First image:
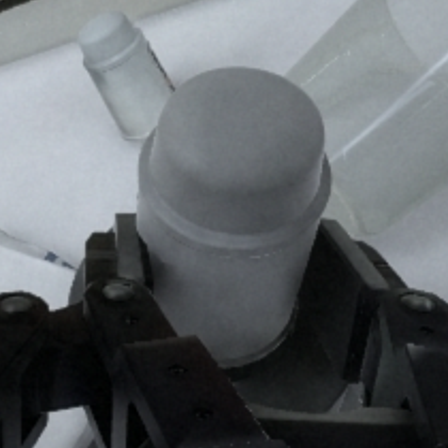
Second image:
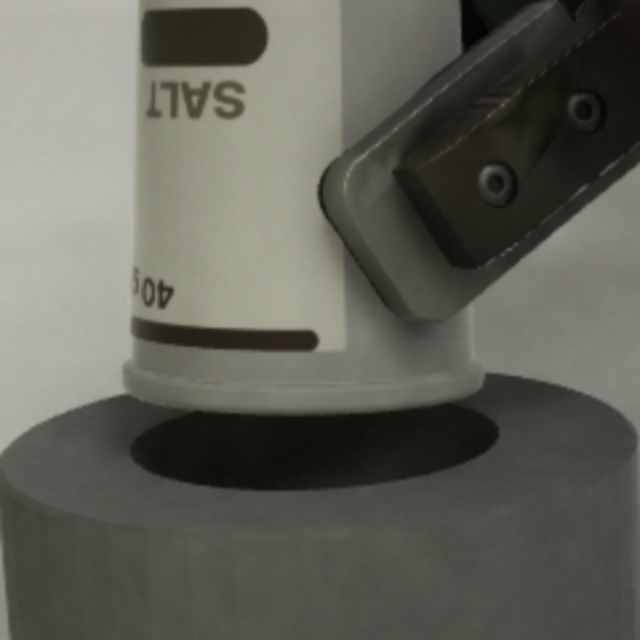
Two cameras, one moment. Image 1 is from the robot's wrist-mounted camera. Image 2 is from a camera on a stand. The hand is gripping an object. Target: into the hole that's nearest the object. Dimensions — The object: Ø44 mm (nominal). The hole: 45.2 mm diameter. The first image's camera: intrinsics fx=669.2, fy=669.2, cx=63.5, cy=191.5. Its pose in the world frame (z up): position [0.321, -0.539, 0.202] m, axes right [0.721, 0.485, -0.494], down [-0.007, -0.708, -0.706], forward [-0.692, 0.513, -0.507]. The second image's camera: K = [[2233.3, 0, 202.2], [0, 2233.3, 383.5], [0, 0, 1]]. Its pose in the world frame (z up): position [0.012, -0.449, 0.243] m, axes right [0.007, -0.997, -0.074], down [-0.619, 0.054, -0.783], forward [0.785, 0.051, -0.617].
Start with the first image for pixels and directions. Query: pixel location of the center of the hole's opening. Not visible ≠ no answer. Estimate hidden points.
[208, 305]
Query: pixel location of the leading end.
[210, 290]
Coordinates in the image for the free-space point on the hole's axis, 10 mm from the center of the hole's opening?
[209, 285]
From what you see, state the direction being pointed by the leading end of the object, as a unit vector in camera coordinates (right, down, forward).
[0.09, 0.57, 0.82]
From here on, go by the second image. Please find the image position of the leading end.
[302, 390]
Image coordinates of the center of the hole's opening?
[313, 438]
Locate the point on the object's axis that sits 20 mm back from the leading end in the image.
[302, 226]
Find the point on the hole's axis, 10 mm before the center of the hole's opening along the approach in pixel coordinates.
[309, 358]
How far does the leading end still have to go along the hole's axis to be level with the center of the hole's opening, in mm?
6 mm
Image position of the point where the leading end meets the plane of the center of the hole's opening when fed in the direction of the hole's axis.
[304, 438]
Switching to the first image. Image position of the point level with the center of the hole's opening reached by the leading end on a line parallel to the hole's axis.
[210, 302]
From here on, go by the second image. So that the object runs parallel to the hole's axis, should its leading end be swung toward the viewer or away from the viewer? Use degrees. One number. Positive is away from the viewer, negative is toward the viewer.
6
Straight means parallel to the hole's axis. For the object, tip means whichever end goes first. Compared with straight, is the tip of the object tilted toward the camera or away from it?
The tip is tilted 6° toward the camera.
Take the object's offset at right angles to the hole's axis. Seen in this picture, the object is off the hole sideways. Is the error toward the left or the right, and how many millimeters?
Toward the left, 1 mm
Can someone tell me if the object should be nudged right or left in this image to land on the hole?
It should be nudged right.
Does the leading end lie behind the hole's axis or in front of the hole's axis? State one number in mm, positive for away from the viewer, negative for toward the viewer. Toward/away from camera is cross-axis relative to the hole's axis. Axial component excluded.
0
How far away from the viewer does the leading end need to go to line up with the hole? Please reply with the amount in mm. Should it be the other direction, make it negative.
0
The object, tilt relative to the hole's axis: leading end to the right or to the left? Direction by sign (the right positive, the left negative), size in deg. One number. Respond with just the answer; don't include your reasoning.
-3
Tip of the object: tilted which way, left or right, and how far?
3° to the left
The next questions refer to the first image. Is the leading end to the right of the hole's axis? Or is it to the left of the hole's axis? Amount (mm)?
0 mm
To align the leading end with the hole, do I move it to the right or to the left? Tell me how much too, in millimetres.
0 mm
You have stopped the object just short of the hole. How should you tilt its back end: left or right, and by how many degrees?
Left, 4°
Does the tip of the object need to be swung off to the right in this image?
Yes.
